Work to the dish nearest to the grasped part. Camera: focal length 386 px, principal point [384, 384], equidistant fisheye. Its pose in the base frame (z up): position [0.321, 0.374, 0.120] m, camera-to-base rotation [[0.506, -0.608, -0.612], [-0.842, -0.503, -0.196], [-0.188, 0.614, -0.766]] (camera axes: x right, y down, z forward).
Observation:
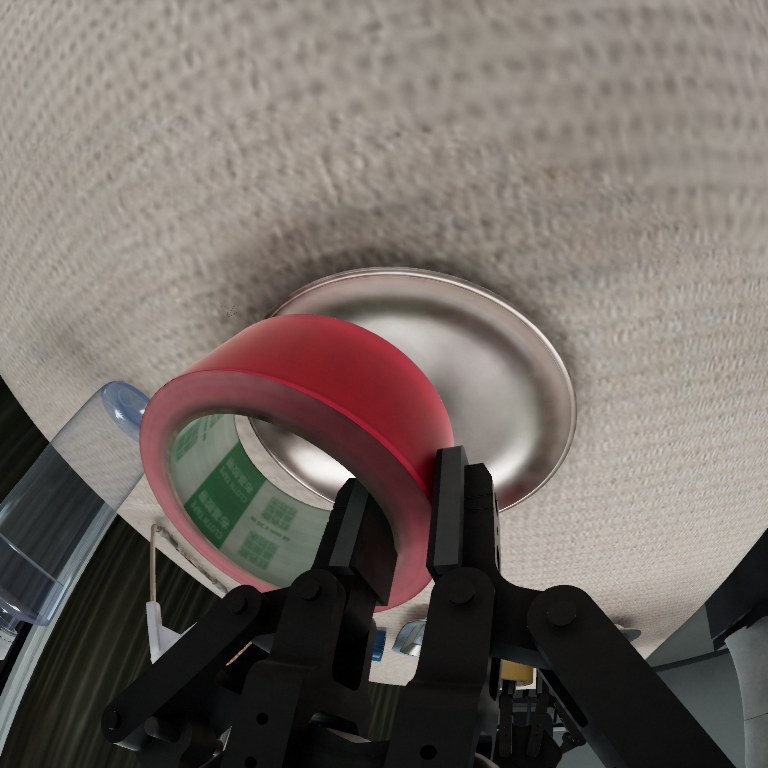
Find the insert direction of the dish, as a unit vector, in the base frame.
[0.00, 0.00, -1.00]
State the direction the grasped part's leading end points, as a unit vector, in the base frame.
[-0.15, -0.12, -0.98]
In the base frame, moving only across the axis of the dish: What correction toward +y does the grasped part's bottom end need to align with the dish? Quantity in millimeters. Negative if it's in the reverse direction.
-27
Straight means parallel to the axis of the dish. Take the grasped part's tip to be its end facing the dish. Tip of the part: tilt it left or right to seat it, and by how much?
Left by 4°
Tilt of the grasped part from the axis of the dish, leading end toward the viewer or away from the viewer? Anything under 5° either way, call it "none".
Away
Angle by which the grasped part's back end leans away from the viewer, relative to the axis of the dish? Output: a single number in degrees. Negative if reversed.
-10
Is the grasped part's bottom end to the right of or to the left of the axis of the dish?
Left
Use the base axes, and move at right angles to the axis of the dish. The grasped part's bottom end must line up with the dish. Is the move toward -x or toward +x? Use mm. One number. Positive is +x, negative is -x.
12
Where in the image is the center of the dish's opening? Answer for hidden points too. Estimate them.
[400, 435]
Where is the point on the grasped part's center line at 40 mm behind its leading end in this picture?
[274, 515]
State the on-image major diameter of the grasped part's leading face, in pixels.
261 px
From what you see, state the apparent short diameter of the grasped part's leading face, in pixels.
198 px
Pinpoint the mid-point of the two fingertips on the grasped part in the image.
[419, 491]
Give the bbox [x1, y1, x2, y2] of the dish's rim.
[246, 276, 570, 523]
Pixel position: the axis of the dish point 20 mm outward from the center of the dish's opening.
[391, 473]
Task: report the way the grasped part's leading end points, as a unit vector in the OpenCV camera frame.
[0.21, -0.45, 0.87]
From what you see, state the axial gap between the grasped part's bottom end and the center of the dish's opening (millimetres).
14 mm
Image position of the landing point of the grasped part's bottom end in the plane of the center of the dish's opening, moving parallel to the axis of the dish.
[329, 417]
